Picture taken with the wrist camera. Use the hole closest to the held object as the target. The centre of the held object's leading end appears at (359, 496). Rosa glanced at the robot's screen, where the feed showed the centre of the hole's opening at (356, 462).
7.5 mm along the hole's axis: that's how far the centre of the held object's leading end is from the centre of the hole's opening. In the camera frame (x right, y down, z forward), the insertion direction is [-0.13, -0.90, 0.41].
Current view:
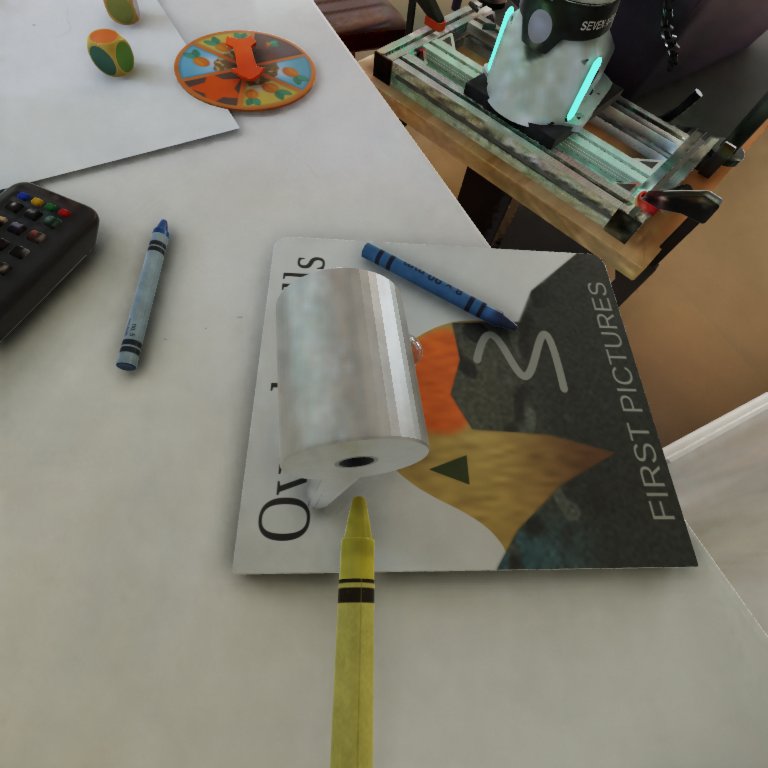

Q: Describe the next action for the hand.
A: Swing the held object's tail end 7.5 degrees right and 5.9 degrees to the far side, pivoting on its leading end. Shift the held object 4.3 mm to the near side. Then guide it straight in.
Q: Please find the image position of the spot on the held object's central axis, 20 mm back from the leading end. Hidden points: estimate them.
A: (356, 586)
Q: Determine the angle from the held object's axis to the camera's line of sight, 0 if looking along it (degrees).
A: 74.8 degrees
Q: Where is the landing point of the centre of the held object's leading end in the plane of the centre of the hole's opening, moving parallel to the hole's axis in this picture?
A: (356, 466)
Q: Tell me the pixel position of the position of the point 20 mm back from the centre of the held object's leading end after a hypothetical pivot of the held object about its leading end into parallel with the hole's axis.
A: (368, 585)
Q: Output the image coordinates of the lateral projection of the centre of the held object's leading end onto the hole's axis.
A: (359, 492)
